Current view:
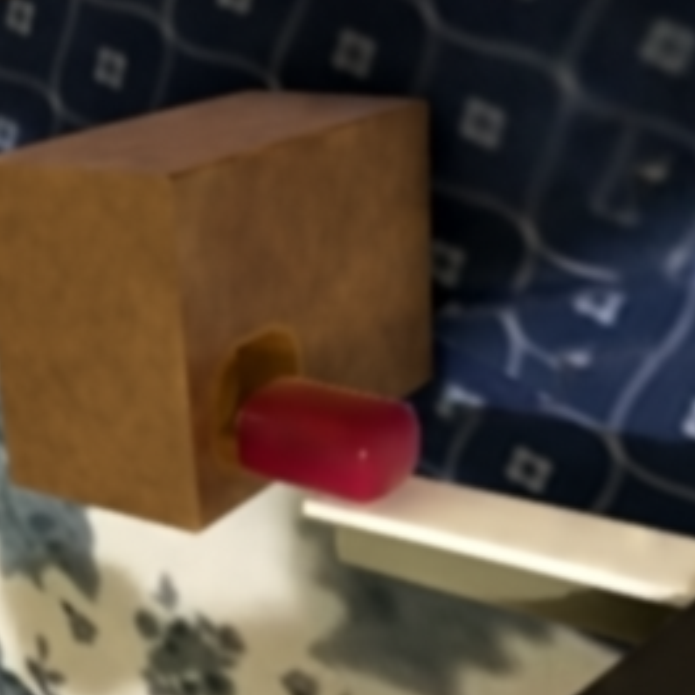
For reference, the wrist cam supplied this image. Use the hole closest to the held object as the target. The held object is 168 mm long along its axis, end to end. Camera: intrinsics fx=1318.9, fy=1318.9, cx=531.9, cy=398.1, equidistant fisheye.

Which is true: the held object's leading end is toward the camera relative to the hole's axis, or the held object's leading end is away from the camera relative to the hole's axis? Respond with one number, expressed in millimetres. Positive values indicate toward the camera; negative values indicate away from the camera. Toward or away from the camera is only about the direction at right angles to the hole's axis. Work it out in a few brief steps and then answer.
Leading end at (260, 421), hole at (258, 399)
Gap along the axis ≈ 4.1 mm
Pushed straight in, it lands at (234, 416)
Its miss has a component of 19.7 px toward the camera
Scale that way ≈ 4.28 px/mm
Offset = 19.7 / 4.28 = 4.6 mm
So: +4.6
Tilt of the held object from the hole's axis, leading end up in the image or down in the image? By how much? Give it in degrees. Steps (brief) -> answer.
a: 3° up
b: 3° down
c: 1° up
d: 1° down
Leading end at (260, 421)
50 mm back along its center line: (629, 518)
If it were straight, that would be at (632, 493)
The difference has a component of 24.8 px down in the image
At about 8.94 px/mm, that's 24.8 / 8.94 = 2.8 mm
Its rear end leans asin(2.8 / 50) = 3° that way, so its leading end points up in the image
So: a
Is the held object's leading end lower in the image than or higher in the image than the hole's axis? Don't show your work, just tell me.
Lower
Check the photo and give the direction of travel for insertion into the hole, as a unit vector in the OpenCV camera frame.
[-0.91, -0.15, 0.37]
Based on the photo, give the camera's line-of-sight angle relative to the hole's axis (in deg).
56°
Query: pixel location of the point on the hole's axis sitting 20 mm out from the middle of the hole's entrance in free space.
(389, 423)
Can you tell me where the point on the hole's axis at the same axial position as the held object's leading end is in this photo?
(283, 404)
